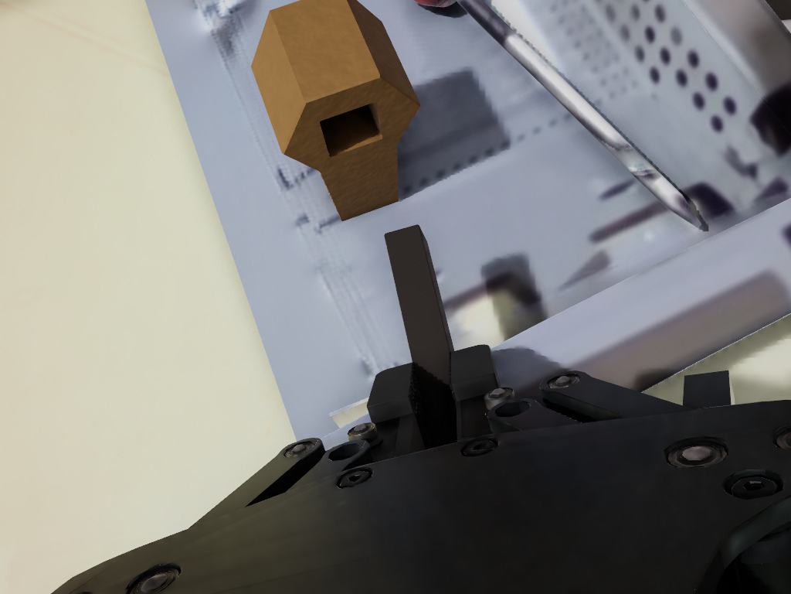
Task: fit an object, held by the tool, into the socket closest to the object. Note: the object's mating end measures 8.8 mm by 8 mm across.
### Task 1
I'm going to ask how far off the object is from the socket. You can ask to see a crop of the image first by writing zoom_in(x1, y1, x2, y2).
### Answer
zoom_in(190, 0, 590, 400)
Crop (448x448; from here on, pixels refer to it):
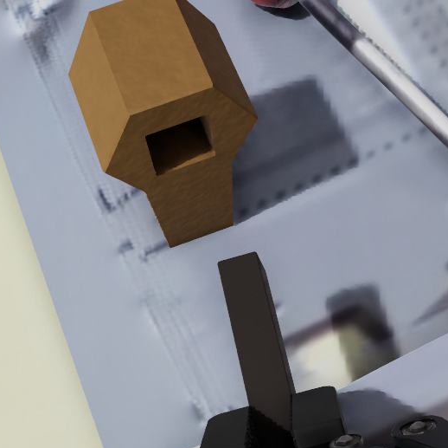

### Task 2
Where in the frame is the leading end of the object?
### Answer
[241, 265]

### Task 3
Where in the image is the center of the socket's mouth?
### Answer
[181, 146]

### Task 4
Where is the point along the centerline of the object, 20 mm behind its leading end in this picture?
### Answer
[262, 361]

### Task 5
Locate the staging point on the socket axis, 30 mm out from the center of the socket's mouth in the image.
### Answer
[232, 269]

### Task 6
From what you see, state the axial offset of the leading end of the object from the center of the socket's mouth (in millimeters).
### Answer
29

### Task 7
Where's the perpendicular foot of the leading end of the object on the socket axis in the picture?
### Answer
[230, 263]

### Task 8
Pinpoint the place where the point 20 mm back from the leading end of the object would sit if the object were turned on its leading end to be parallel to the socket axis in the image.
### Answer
[279, 356]

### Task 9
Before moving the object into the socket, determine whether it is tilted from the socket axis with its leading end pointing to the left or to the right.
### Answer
Right

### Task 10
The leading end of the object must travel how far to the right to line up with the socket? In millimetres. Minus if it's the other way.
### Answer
-2

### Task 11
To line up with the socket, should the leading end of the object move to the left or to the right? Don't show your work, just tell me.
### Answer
Left

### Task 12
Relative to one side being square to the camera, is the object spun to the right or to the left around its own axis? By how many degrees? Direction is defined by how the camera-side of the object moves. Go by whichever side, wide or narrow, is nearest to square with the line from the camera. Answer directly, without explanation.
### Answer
8° left

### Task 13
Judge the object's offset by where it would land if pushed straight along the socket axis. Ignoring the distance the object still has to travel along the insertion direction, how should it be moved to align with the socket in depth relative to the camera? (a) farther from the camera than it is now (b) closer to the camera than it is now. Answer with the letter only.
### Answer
b

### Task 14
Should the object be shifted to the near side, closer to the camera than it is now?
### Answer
Yes

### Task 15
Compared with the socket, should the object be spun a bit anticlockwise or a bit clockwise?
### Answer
clockwise

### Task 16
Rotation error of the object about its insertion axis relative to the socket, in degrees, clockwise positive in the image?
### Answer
-10
